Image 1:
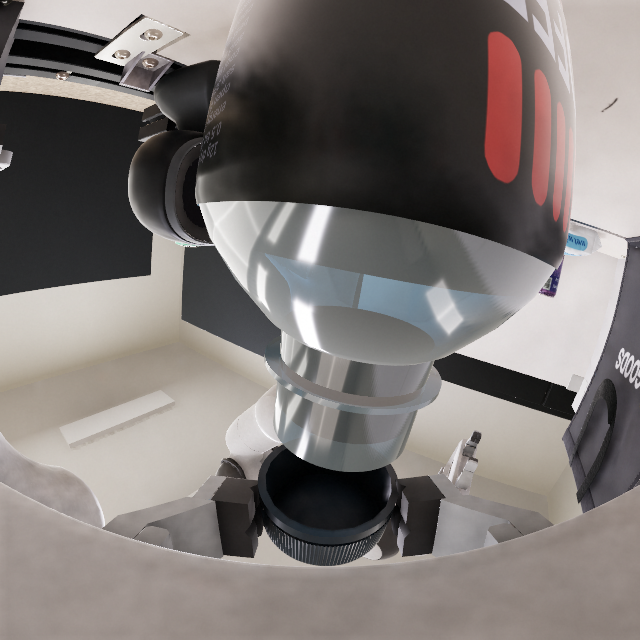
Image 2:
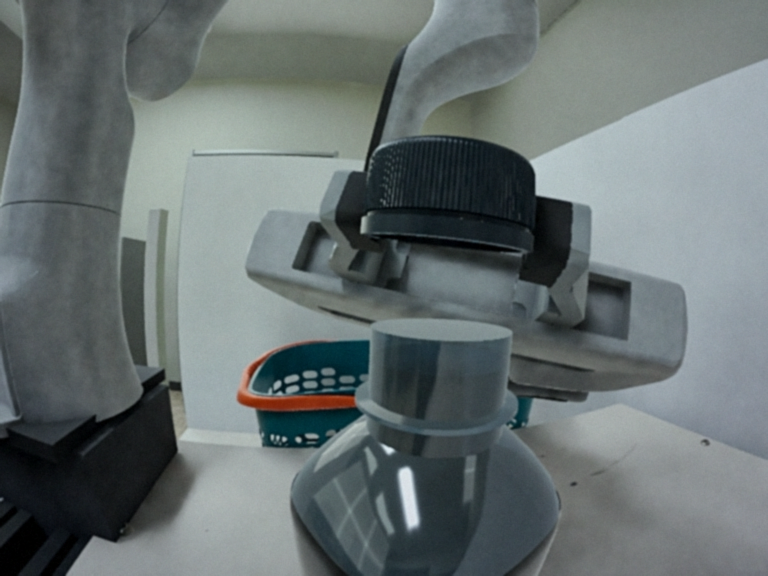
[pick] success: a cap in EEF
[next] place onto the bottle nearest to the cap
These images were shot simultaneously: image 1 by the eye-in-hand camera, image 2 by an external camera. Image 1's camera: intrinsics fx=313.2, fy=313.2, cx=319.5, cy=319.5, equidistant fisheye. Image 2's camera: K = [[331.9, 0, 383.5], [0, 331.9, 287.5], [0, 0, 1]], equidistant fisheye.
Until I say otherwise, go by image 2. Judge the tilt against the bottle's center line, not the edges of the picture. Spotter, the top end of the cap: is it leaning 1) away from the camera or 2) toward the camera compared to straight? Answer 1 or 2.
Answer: 2

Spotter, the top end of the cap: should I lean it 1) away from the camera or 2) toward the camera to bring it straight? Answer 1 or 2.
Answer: 1

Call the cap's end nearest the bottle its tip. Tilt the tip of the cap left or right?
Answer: Right

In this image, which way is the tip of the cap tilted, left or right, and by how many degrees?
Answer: Left, 4 degrees

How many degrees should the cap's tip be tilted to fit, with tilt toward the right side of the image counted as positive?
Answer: 4°
